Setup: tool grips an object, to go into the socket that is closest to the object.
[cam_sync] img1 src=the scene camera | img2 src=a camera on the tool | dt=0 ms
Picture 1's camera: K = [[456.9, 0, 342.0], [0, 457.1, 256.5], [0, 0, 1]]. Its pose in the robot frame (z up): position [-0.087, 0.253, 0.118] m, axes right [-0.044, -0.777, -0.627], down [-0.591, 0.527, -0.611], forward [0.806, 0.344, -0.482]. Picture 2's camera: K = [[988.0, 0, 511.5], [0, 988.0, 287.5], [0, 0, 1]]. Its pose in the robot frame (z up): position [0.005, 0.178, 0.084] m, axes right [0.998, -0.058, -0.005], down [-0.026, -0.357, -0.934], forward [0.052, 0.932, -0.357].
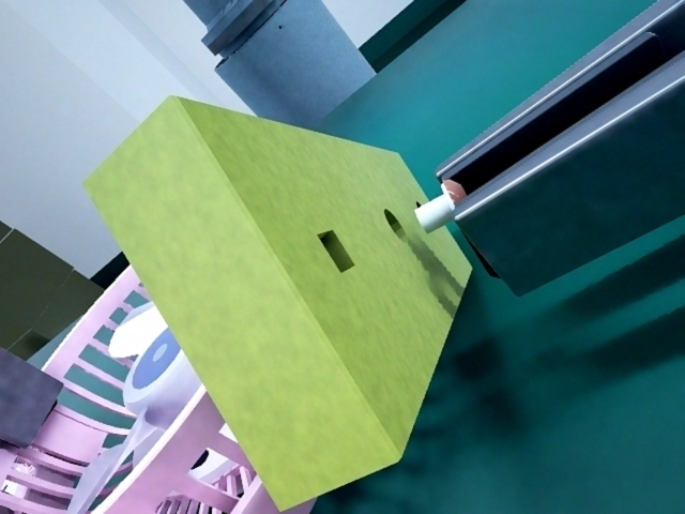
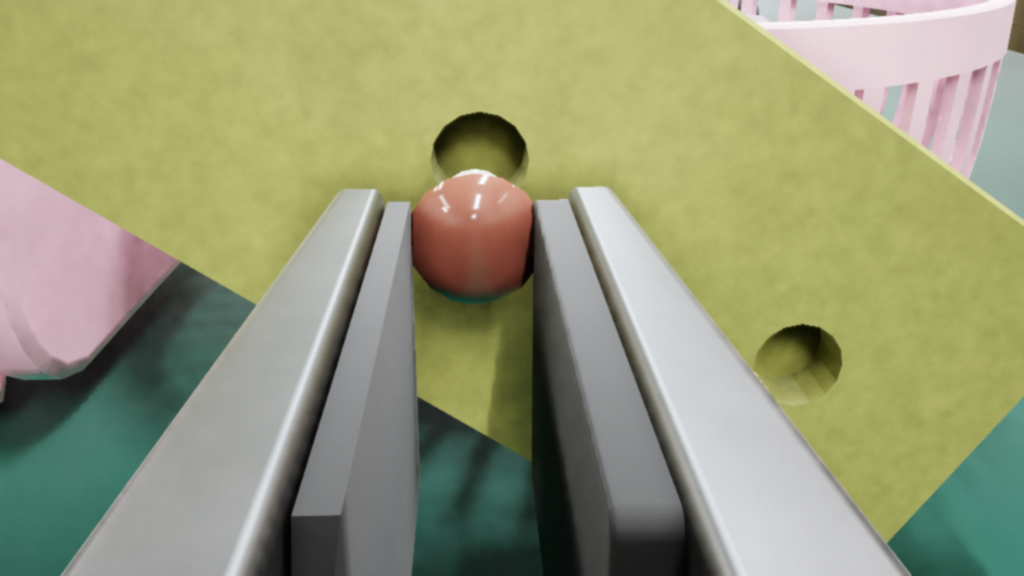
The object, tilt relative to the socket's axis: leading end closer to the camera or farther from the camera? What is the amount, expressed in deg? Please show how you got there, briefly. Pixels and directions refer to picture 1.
If it were straight, the object would be seen about 79° from end-on
It's seen about 83° from end-on
Its back end leans 83 - 79 = 4° farther from the camera, so its leading end points closer to the camera
Final answer: 4° closer
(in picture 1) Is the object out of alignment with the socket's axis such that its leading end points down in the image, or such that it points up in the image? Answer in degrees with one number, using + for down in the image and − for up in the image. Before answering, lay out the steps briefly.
Leading end at (421, 221)
10 mm back along its center line: (459, 201)
If it were straight, that would be at (457, 199)
The difference has a component of 3.6 px down in the image
At about 4.21 px/mm, that's 3.6 / 4.21 = 0.9 mm
Its back end leans asin(0.9 / 10) = 5° that way, so its leading end points up in the image
Final answer: -5
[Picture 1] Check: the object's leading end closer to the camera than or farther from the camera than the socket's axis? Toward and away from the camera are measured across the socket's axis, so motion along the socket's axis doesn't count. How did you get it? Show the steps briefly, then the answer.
Picture 1: leading end at (421, 221), socket at (396, 225)
Picture 2: leading end at (475, 201), socket at (479, 161)
Let g be the gap along the axis, d the offset away from picture 1's camera, and s the offset downward in picture 1
s ≈ 2.6 mm
In picture 1 it looks 5.7 mm out along the axis: 0.97 g + 0.23 d = 5.7
In picture 2 it looks -0.5 mm across the axis (right is positive): 0.85 d - 0.53 s = -0.5
Solving: g = 5.6 mm, d = 1.0 mm
Final answer: farther
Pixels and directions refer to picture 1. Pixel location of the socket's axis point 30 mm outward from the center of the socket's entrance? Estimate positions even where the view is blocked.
(506, 153)
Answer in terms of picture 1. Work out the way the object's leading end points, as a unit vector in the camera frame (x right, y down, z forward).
[-0.84, 0.45, 0.31]
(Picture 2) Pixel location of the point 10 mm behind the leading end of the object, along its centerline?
(476, 243)
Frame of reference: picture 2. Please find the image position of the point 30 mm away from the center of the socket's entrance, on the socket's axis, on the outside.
(481, 256)
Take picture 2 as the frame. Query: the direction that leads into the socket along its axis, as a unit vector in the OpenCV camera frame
[-0.03, -0.36, 0.93]
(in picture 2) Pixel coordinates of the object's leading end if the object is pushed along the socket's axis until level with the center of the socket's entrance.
(475, 186)
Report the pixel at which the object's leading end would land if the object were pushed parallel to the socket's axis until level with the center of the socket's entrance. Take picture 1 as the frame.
(402, 234)
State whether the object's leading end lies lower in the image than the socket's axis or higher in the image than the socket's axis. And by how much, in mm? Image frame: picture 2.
2.7 mm lower
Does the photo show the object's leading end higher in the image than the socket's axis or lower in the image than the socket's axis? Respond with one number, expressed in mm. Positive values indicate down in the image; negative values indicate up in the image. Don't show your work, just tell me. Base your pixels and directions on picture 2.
2.7
